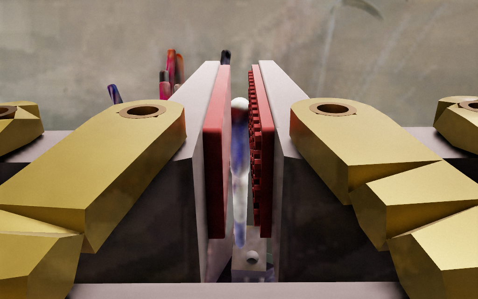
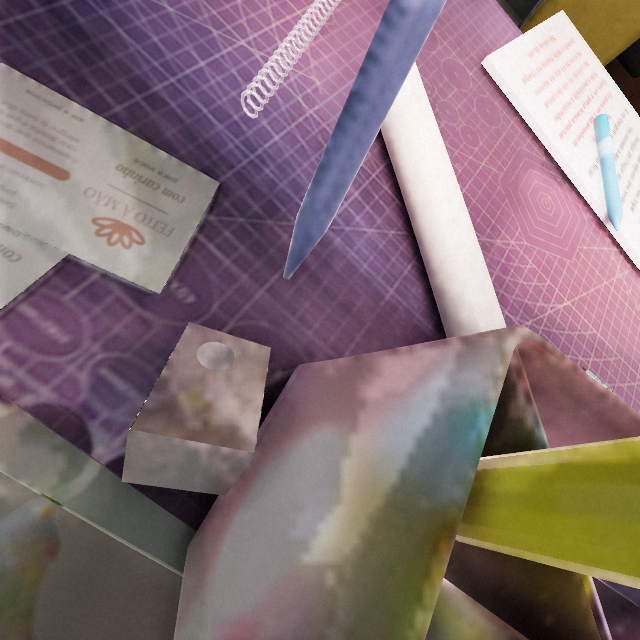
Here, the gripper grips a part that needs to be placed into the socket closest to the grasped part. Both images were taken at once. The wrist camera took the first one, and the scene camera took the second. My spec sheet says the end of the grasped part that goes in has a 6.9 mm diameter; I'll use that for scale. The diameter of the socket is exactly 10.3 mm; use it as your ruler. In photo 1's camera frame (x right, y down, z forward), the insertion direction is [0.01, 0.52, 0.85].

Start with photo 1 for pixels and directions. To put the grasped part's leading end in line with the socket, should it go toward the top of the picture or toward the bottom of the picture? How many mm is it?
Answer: Up, 1.8 mm
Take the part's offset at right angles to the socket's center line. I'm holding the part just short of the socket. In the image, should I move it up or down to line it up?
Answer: up
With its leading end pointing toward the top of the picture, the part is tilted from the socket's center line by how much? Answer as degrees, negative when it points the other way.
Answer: -1
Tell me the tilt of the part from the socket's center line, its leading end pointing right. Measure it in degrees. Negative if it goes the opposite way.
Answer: 0
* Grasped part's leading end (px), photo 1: (240, 248)
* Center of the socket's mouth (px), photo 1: (252, 257)
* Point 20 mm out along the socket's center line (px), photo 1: (252, 250)
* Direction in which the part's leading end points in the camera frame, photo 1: [0.00, 0.54, 0.84]
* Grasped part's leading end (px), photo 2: (286, 277)
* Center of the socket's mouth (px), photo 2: (216, 355)
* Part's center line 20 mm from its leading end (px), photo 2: (324, 197)
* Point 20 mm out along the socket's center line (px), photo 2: (236, 303)
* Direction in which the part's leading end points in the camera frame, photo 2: [-0.44, 0.70, 0.56]
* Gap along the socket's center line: 30.7 mm
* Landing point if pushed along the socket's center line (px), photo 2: (247, 358)
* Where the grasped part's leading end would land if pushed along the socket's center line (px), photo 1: (240, 259)
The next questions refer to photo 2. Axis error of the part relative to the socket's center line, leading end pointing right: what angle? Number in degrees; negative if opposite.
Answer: 0
